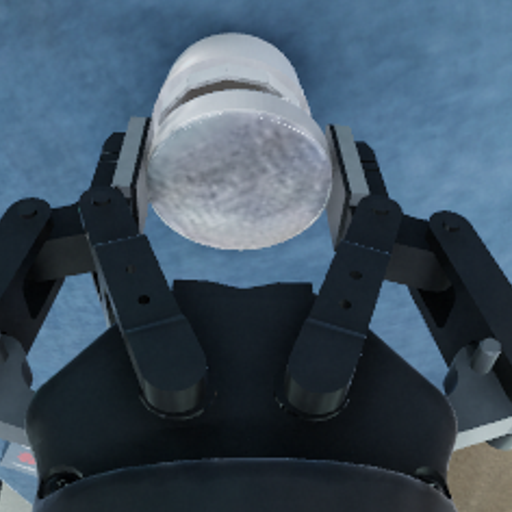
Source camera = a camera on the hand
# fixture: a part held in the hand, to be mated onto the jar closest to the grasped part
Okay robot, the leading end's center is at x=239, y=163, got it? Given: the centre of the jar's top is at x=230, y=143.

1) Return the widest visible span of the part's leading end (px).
181

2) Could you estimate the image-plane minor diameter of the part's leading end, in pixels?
137

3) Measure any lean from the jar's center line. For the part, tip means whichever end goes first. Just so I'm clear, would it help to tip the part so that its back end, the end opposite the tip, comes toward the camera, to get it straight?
Yes

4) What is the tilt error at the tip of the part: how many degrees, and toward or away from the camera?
4° toward the camera

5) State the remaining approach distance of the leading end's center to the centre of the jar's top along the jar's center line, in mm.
11.9 mm

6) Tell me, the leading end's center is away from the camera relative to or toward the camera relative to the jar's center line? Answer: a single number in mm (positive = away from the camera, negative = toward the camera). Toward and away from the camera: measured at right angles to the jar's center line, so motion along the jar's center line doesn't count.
-0.5

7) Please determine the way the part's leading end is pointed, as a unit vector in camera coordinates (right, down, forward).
[-0.02, -0.62, 0.78]

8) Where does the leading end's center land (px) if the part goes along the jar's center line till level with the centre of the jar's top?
x=239, y=141

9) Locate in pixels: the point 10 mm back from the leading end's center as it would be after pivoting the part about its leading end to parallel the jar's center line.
x=239, y=183

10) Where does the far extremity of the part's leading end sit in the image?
x=238, y=226
